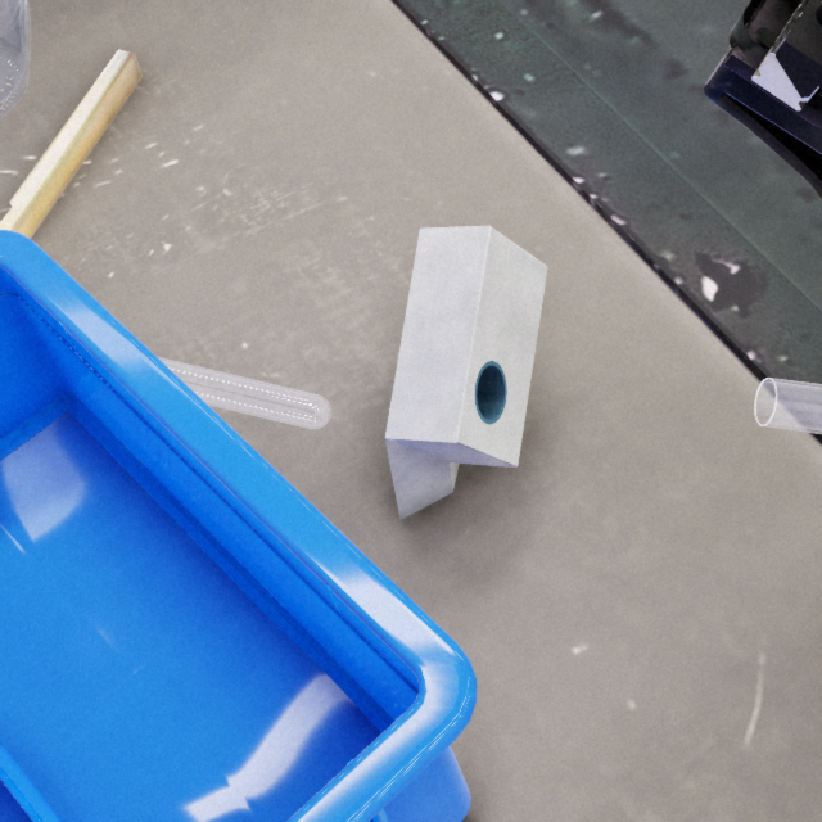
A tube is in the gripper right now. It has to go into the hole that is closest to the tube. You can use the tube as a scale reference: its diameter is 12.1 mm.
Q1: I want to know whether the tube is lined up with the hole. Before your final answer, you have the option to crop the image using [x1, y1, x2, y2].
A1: [290, 70, 800, 580]
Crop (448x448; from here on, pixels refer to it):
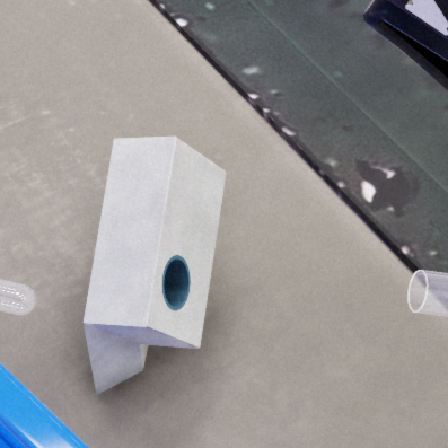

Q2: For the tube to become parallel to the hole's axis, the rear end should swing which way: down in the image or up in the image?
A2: Up

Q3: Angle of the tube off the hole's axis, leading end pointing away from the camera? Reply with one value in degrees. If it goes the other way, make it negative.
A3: +6

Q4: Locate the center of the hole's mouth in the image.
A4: (176, 283)

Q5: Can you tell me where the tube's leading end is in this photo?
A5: (417, 291)

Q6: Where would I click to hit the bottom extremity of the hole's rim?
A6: (175, 307)

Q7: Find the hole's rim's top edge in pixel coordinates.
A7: (177, 258)

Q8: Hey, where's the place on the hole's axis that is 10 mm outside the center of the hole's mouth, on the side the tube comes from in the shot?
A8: (204, 284)

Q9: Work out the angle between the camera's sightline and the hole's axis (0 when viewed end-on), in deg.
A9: 60

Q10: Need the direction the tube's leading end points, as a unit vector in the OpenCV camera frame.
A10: [-0.76, -0.13, 0.63]

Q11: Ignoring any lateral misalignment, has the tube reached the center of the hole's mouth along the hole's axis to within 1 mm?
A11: No

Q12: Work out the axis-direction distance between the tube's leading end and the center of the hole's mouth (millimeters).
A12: 78

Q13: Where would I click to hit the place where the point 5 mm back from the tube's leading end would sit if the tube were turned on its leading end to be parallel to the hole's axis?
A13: (434, 291)

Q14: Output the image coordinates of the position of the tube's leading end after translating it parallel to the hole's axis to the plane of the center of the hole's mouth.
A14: (175, 281)
